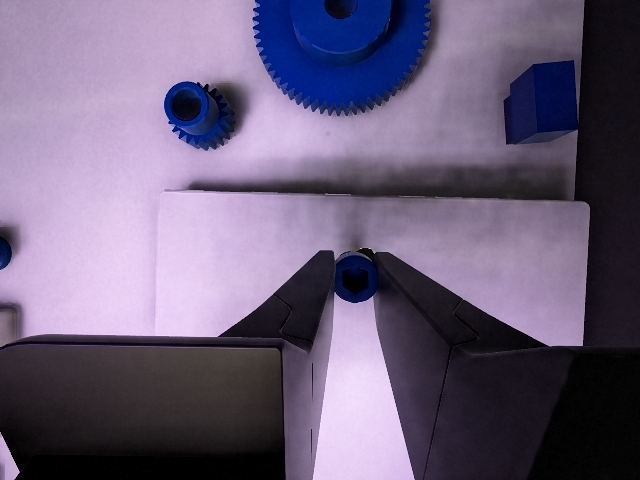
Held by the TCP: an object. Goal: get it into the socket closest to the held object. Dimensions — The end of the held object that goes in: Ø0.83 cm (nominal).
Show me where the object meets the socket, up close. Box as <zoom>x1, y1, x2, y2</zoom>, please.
<zoom>300, 200, 410, 310</zoom>
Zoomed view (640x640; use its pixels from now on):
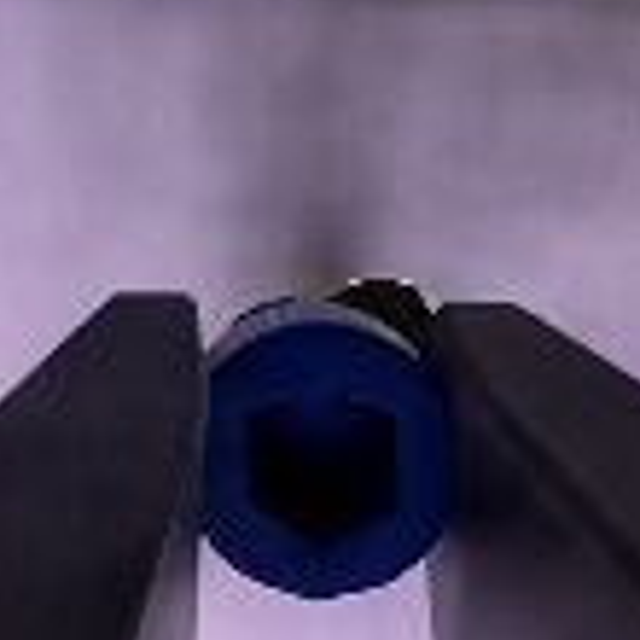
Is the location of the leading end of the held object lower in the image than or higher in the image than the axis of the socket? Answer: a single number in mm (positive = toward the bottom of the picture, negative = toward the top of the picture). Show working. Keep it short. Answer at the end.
Leading end at (285,369), socket at (379,353)
Gap along the axis ≈ 5.3 mm
Pushed straight in, it lands at (283,361)
Its miss has a component of 8.2 px toward the bottom of the picture
Scale that way ≈ 16.66 px/mm
Offset = 8.2 / 16.66 = 0.5 mm
=> 0.5
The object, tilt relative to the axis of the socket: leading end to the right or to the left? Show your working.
Leading end at (285,369)
20 mm back along its center line: (307,429)
If it were straight, that would be at (294,406)
The difference has a component of 13.4 px to the right
At about 20.59 px/mm, that's 13.4 / 20.59 = 0.7 mm
Its tail end leans asin(0.7 / 20) = 2° that way, so its leading end points to the left
=> left
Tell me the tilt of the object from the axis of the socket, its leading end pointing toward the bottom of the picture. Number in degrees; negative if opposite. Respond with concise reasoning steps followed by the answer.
Leading end at (285,369)
20 mm back along its center line: (307,429)
If it were straight, that would be at (294,406)
The difference has a component of 23.6 px toward the bottom of the picture
At about 20.47 px/mm, that's 23.6 / 20.47 = 1.2 mm
Its tail end leans asin(1.2 / 20) = 3° that way, so its leading end points toward the top of the picture
=> -3
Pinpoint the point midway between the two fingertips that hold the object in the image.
(282,399)
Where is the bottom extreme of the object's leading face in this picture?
(284,441)
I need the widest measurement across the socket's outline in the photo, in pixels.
152
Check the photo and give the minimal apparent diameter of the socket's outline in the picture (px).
148
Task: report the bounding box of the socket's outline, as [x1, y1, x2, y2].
[304, 279, 455, 428]
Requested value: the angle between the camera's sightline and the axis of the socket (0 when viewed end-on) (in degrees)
6
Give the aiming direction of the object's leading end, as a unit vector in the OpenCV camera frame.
[0.02, -0.09, 1.00]
